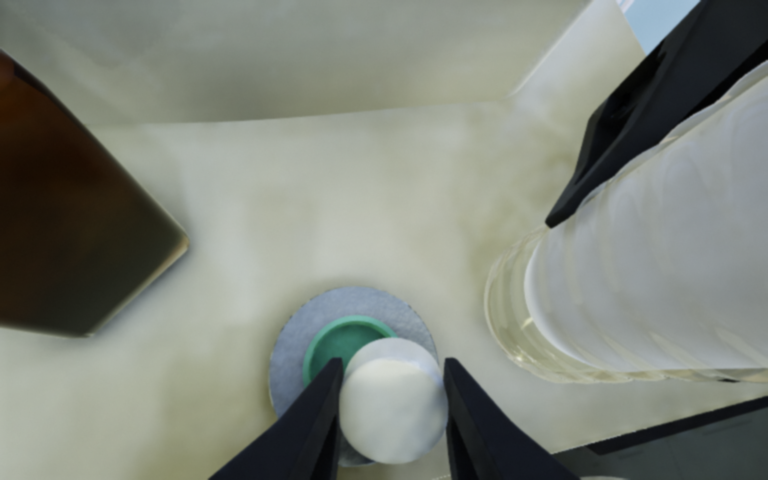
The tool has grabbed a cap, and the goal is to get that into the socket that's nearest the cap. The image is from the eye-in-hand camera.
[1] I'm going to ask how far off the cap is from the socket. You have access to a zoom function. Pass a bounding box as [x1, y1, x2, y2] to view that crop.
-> [250, 210, 520, 480]
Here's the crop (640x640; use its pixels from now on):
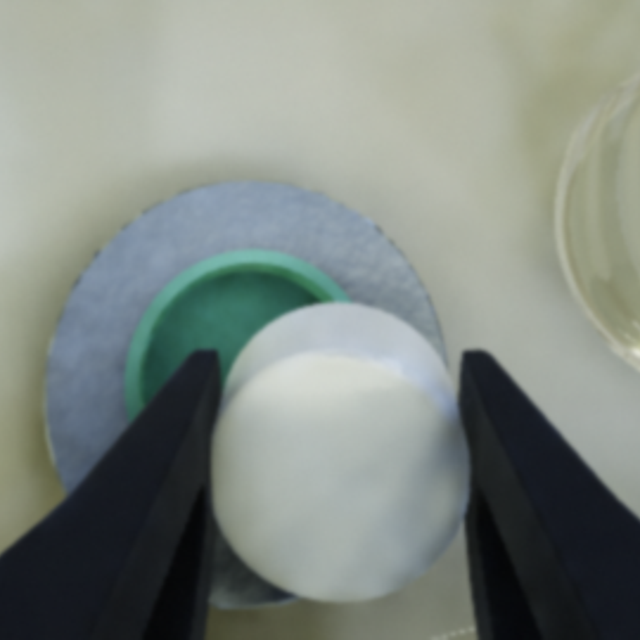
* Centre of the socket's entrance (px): (252, 376)
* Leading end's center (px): (338, 417)
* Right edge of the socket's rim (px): (362, 376)
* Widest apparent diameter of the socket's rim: 238 px
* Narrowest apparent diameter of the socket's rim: 222 px
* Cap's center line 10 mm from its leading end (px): (338, 457)
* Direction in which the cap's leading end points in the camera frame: [0.03, -0.07, 1.00]
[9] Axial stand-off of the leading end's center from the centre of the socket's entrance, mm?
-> Can't tell exactly when looking along the axis: about 6 to 21 mm. A look from the side would help.
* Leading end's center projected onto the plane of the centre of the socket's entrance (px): (320, 416)
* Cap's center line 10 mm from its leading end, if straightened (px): (352, 419)
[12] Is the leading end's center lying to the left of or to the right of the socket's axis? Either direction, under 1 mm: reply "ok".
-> Right
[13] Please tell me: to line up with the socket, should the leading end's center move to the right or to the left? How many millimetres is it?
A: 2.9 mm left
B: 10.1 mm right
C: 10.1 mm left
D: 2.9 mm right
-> C
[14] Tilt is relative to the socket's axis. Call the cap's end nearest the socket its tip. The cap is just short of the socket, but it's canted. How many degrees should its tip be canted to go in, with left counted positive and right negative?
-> +9°
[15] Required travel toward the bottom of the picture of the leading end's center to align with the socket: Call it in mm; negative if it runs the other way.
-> -5.5
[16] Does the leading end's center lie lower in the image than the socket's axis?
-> Yes
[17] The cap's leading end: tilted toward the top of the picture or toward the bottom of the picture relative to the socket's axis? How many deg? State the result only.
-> 25° up
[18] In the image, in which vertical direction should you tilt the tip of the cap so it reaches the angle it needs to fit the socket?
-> Down
